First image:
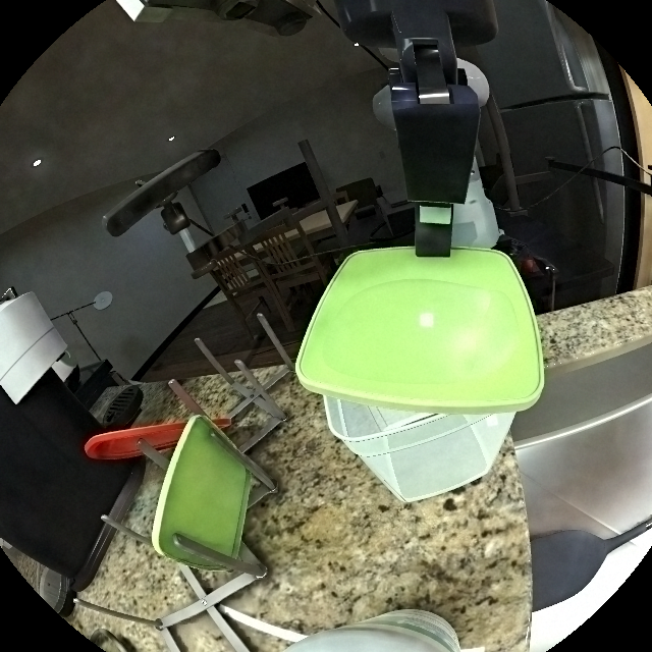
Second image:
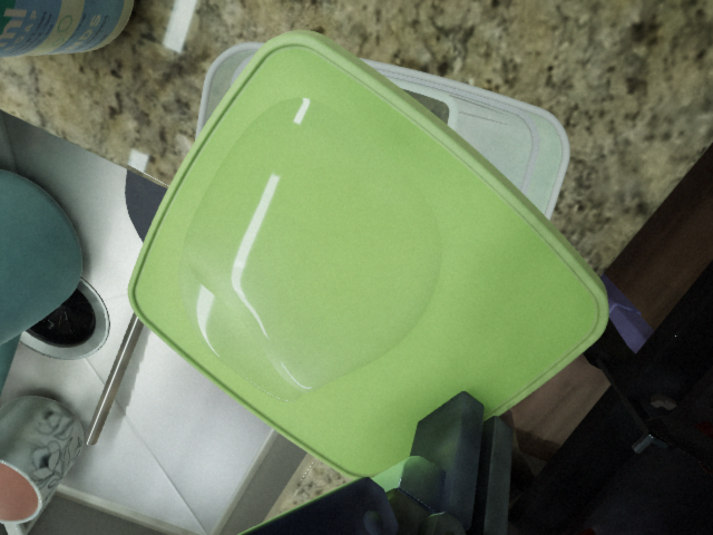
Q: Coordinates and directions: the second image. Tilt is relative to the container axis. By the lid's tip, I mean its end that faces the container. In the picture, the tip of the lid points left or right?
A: right
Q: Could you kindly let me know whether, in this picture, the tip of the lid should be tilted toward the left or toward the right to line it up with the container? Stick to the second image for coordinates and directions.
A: The tip should be tilted toward the left.
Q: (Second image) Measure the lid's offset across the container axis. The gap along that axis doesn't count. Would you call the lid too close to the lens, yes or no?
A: No
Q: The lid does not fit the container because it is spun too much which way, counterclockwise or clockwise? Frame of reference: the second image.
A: clockwise
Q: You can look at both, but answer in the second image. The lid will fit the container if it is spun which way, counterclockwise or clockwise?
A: counterclockwise
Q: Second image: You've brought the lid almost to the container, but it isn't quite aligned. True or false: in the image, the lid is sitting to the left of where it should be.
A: True
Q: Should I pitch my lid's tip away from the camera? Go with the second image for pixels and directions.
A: Yes.
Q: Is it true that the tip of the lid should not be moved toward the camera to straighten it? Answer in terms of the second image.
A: Yes
